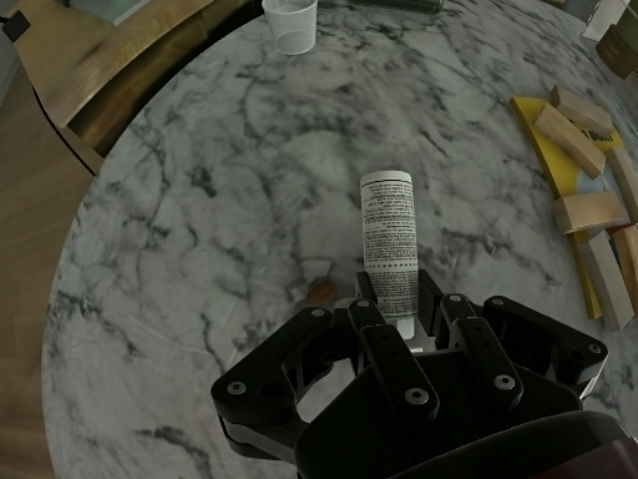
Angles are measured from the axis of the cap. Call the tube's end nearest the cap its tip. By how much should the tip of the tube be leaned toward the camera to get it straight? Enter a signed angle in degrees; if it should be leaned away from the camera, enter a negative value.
13°
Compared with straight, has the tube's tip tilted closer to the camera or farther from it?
Farther from the camera.
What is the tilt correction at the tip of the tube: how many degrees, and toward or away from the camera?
13° toward the camera
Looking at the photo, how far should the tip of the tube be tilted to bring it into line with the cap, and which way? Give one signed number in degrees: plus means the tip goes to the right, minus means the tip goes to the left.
3°
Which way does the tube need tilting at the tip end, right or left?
Right
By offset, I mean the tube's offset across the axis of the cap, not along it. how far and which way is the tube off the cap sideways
2 mm left
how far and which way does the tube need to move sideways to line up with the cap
2 mm right
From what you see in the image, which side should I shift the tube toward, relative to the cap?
The right
